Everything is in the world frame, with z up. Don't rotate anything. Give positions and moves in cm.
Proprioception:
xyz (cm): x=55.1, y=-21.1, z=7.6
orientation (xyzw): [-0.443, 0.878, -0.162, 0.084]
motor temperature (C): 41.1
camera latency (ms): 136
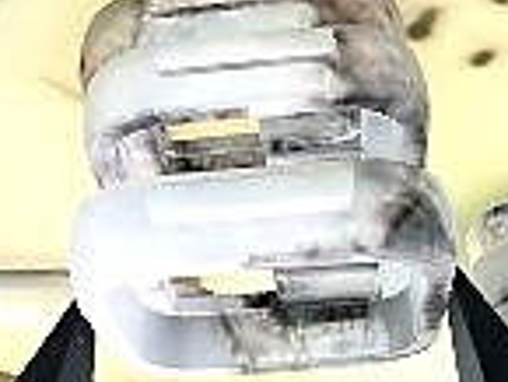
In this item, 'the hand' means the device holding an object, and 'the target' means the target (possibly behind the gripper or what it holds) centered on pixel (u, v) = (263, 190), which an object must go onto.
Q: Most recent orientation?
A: [-0.443, 0.878, -0.162, 0.084]
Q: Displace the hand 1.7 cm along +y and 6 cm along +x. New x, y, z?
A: x=61.1, y=-19.4, z=7.6
